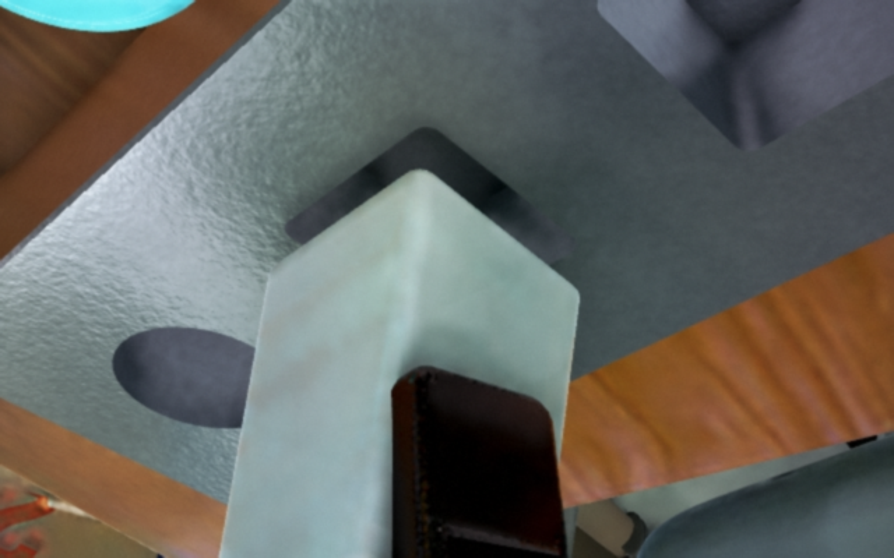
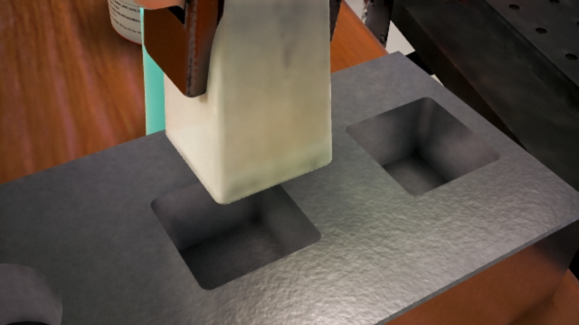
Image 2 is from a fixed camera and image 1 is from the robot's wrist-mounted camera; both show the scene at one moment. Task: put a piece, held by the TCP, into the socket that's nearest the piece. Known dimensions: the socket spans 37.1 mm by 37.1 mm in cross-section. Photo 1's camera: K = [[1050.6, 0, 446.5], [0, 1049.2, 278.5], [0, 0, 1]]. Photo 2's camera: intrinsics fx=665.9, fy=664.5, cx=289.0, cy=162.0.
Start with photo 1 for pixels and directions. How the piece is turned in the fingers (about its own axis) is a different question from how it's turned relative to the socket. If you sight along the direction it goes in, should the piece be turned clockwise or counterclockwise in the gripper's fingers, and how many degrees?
Counterclockwise, 7 degrees
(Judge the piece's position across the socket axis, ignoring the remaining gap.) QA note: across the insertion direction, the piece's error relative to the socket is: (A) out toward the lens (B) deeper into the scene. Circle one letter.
A
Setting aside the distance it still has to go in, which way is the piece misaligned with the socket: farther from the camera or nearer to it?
Nearer
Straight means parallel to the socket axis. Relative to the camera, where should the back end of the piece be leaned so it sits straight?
Away from the camera
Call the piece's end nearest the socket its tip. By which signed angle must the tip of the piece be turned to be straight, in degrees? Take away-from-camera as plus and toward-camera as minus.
-2°
